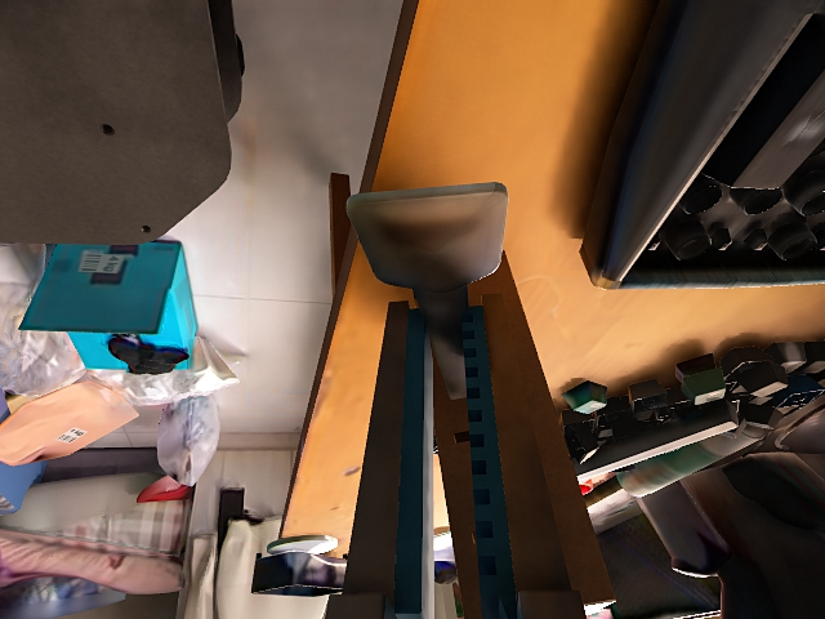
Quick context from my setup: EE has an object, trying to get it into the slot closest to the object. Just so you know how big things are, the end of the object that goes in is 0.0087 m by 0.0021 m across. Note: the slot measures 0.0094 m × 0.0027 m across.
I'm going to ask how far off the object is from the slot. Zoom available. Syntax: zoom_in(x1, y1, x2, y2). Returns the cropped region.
zoom_in(380, 270, 560, 450)
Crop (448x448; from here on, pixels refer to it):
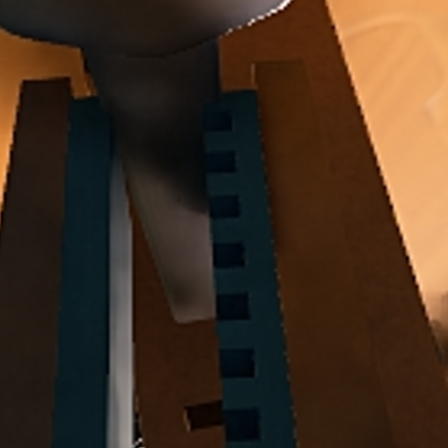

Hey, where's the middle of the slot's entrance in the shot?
(228,411)

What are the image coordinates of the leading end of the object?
(202,313)

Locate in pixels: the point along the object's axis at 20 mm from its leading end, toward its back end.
(183,196)

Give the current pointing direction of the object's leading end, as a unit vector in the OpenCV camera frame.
[0.16, 0.61, 0.78]

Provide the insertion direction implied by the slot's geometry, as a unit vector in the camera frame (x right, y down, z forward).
[0.16, 0.57, 0.81]

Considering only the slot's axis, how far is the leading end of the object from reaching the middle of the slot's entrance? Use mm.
22.7 mm

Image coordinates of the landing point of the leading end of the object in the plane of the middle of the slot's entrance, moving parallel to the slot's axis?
(220,403)

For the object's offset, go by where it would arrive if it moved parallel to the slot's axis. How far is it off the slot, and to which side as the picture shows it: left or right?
0.7 mm to the left

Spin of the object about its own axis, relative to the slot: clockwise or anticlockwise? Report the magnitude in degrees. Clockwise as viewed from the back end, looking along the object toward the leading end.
7 degrees clockwise

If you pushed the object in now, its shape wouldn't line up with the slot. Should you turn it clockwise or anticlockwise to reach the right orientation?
Turn it anticlockwise.

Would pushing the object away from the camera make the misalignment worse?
Yes

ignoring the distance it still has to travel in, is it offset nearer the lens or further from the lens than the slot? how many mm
further from the lens, 1.0 mm

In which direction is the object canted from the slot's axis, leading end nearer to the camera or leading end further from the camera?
Nearer

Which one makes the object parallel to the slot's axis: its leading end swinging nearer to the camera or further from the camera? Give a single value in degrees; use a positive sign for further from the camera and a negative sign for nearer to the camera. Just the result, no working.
+3

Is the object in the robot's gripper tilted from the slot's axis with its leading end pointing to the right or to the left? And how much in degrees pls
1 degree left
